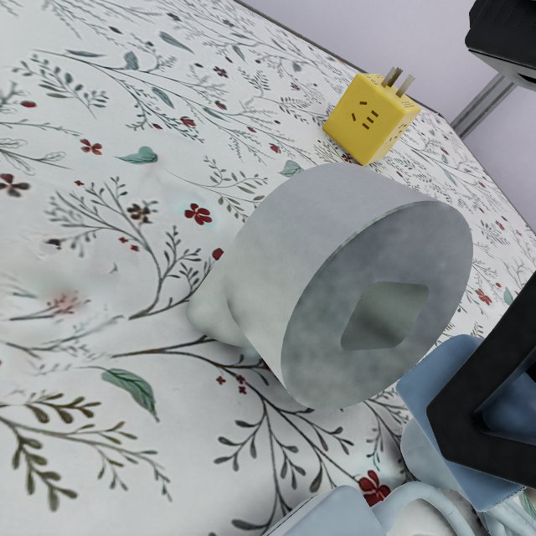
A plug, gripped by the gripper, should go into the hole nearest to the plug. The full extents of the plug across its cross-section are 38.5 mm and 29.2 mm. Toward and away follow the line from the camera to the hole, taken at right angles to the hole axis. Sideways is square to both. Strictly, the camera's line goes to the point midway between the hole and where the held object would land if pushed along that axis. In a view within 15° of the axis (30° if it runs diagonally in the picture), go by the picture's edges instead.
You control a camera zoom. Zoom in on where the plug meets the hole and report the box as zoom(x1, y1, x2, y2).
zoom(236, 170, 536, 470)
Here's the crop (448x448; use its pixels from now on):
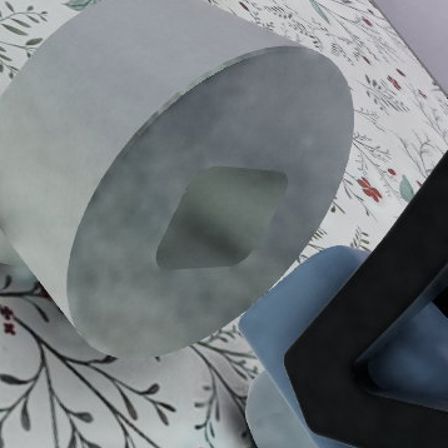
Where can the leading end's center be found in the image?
[313, 288]
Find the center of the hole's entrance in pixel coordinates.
[224, 220]
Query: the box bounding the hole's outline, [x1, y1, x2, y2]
[146, 163, 296, 271]
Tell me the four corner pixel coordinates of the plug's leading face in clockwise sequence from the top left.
[221, 326], [326, 236], [396, 255], [303, 328]
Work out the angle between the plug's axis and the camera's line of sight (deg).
74 degrees
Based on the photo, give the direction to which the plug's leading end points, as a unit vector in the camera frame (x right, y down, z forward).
[-0.38, -0.68, 0.63]
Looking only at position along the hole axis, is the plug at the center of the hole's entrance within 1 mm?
No
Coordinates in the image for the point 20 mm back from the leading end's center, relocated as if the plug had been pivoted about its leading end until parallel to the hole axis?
[394, 353]
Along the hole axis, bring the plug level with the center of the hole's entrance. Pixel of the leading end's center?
[226, 219]
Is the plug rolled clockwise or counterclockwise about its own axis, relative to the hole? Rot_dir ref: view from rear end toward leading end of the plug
Clockwise
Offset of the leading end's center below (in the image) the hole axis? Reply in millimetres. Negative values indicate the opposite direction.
-0.3
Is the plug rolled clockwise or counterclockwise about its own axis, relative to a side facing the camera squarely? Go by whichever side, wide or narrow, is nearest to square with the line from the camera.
Counterclockwise
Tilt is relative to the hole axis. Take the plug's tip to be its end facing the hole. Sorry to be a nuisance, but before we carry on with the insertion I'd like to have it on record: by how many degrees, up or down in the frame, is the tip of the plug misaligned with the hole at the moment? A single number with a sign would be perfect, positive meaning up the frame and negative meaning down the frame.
+13°
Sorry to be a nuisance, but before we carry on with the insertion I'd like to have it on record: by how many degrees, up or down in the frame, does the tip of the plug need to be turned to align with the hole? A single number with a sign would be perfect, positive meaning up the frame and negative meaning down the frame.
-13°
